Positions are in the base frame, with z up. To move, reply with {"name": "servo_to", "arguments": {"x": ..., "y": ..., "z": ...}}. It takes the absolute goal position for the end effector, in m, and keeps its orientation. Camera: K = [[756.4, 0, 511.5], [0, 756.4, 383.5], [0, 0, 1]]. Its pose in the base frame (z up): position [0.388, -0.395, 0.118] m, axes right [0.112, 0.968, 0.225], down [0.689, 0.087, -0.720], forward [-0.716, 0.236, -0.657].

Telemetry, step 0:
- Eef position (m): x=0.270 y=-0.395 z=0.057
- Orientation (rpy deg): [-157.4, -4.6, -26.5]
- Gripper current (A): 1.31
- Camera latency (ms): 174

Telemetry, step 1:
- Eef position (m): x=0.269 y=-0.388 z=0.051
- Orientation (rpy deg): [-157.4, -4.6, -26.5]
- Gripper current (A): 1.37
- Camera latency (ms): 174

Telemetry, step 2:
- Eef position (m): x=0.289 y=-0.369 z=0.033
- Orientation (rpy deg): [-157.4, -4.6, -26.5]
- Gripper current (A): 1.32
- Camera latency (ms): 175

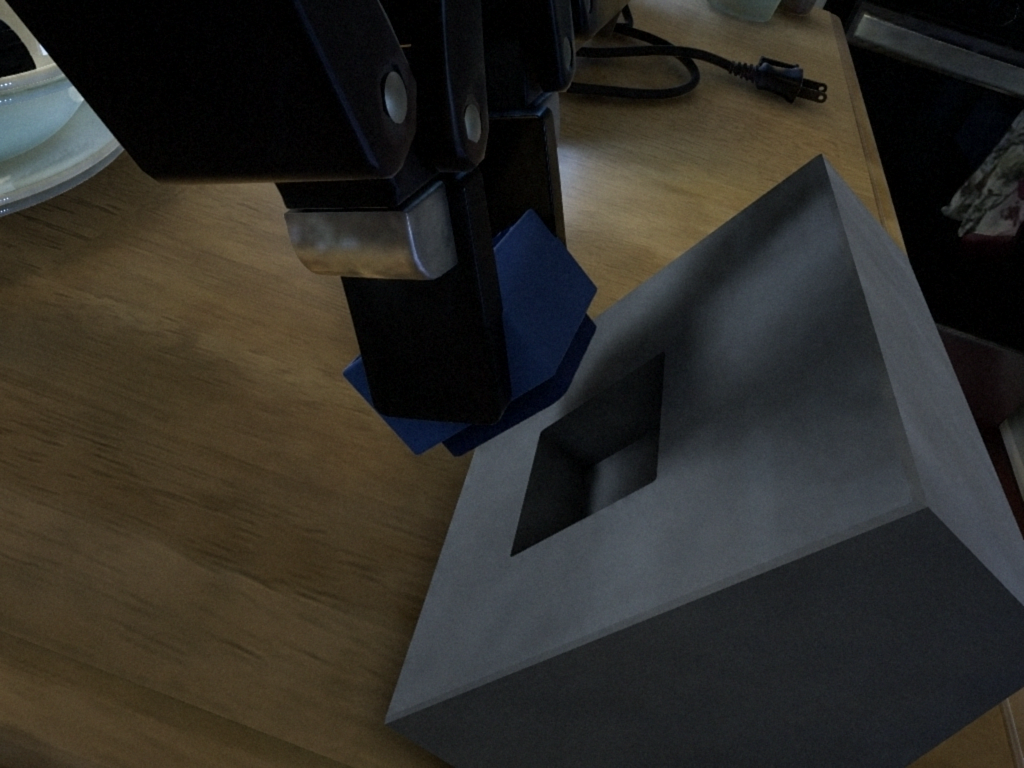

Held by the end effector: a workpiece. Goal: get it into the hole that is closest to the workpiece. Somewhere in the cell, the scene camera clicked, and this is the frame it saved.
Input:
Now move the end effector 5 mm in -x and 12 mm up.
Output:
{"name": "servo_to", "arguments": {"x": 0.284, "y": -0.369, "z": 0.045}}

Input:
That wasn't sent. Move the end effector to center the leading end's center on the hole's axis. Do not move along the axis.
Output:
{"name": "servo_to", "arguments": {"x": 0.294, "y": -0.369, "z": 0.035}}
